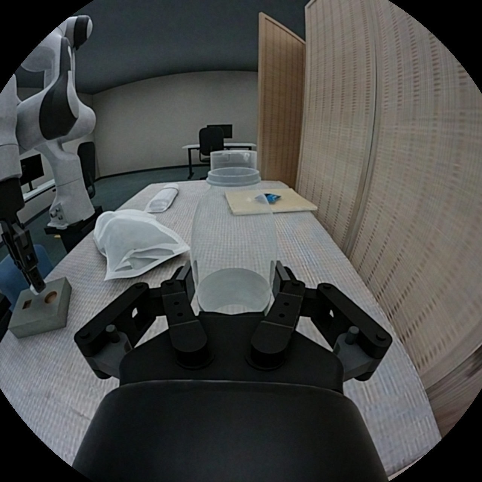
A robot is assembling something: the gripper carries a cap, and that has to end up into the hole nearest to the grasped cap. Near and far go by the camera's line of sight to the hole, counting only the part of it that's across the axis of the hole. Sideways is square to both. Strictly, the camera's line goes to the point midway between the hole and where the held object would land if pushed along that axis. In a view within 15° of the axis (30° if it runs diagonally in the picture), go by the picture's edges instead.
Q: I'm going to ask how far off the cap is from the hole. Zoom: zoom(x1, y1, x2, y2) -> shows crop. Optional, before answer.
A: zoom(0, 240, 100, 340)
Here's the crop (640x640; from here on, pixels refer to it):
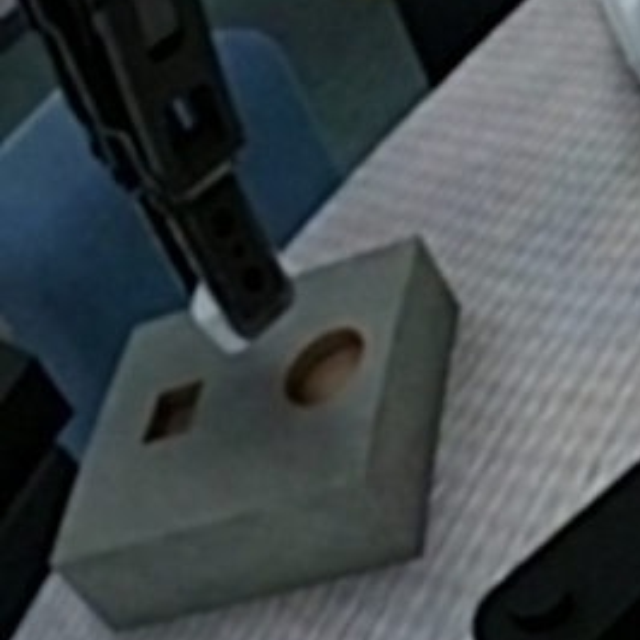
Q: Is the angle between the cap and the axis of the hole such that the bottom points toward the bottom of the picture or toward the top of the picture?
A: up
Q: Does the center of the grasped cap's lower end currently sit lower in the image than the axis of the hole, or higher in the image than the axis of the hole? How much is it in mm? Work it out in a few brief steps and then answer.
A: Bottom at x=254, y=304, hole at x=323, y=365
Gap along the axis ≈ 31.9 mm
Pushed straight in, it lands at x=313, y=392
Its miss has a component of 23.9 px toward the bottom of the picture
Scale that way ≈ 3.15 px/mm
Offset = 23.9 / 3.15 = 7.6 mm
So: lower, 7.6 mm
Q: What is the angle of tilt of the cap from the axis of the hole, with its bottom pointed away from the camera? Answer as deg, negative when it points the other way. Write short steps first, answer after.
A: Bottom at x=254, y=304
10 mm back along its center line: x=229, y=280
If it were straight, that would be at x=236, y=274
The difference has a component of 0.9 px further from the camera
At about 1.58 px/mm, that's 0.9 / 1.58 = 0.6 mm
Its top leans asin(0.6 / 10) = 3° that way, so its bottom points nearer to the camera
So: -3
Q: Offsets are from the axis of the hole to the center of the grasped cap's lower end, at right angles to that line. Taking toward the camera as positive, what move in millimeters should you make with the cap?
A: -7.4 mm
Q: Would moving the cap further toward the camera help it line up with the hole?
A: No
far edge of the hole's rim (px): x=308, y=343
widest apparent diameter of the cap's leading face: 108 px
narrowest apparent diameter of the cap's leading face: 40 px
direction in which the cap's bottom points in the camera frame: [0.14, 0.71, 0.69]
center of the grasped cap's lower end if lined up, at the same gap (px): x=267, y=278
